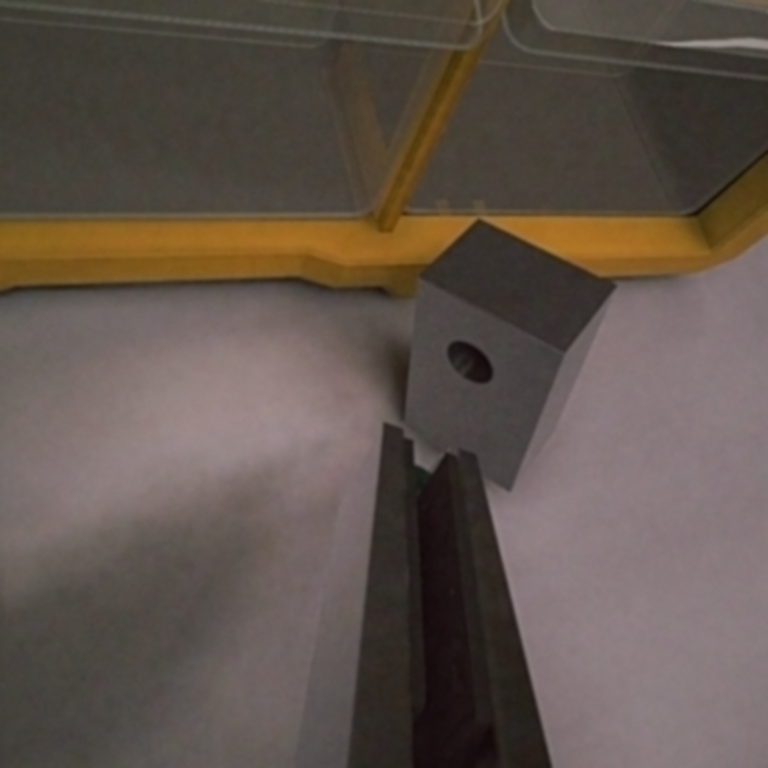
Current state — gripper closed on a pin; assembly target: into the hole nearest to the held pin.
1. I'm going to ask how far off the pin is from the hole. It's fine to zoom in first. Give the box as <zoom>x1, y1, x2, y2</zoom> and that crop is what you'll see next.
<zoom>390, 290, 630, 530</zoom>
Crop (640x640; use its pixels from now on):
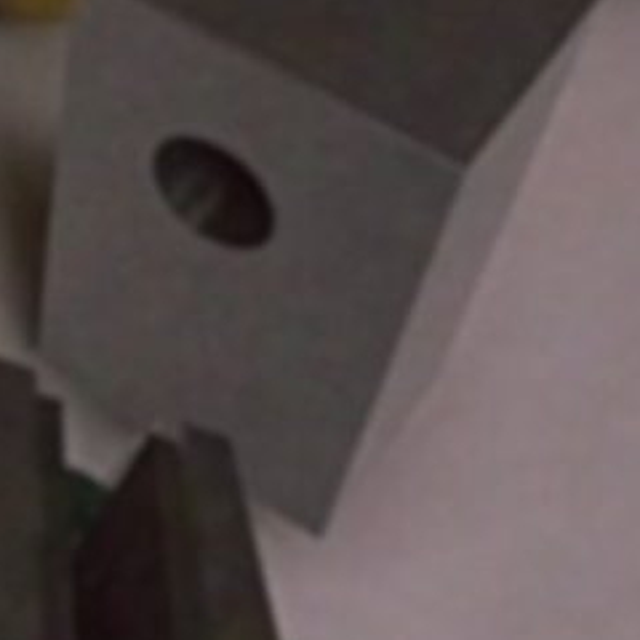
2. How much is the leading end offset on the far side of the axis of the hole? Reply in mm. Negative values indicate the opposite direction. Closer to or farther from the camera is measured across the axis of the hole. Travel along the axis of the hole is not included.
-3.5
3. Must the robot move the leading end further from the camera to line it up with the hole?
yes
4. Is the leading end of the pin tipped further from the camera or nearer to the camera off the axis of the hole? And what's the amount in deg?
nearer, 0.7°
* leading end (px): [162, 420]
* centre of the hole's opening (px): [213, 193]
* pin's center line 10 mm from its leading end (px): [87, 509]
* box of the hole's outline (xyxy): [151, 134, 276, 250]
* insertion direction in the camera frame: [0.60, -0.63, 0.49]
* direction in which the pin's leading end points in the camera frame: [0.61, -0.63, 0.48]
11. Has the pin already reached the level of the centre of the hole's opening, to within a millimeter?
no
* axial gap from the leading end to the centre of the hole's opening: 22.4 mm
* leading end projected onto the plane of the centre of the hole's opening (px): [308, 241]
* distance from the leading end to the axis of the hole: 9.5 mm
